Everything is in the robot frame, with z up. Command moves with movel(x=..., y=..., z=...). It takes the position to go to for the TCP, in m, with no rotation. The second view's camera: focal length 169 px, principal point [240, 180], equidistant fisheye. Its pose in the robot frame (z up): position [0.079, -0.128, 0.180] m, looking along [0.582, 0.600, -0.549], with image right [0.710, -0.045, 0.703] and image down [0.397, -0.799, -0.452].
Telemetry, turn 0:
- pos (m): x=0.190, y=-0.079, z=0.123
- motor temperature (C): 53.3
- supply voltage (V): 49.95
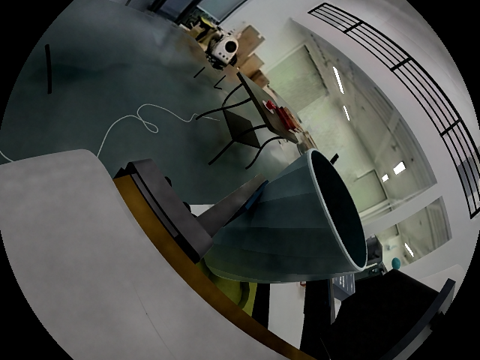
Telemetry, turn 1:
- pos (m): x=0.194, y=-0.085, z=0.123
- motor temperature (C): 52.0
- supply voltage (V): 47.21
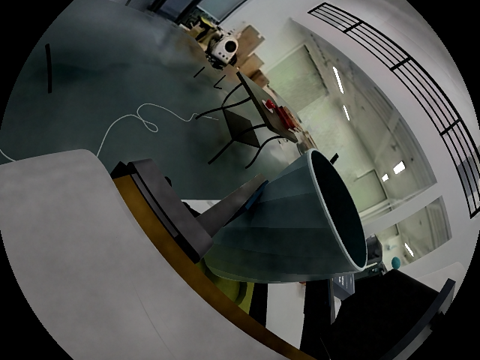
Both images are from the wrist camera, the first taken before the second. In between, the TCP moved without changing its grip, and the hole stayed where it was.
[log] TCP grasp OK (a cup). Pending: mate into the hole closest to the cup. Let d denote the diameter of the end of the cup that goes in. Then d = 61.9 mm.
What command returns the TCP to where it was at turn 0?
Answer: movel(x=0.190, y=-0.079, z=0.123)
